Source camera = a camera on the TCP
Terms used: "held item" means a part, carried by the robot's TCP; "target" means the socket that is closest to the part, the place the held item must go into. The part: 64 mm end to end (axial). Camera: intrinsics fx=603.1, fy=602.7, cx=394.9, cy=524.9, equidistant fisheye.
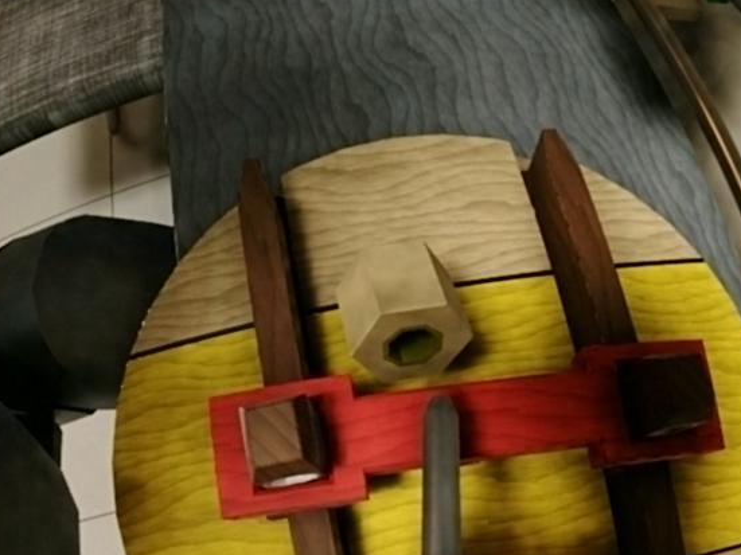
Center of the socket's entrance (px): [413, 346]
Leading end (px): [439, 398]
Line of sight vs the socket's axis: 51°
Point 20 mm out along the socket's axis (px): [435, 420]
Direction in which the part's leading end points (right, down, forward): [0.03, -0.92, 0.38]
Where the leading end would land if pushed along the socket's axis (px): [421, 337]
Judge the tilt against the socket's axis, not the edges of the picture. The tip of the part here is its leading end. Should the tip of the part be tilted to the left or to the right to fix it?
The tip should be tilted to the left.
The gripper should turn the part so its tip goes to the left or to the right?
So the tip goes to the left.
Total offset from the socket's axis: 3.0 mm
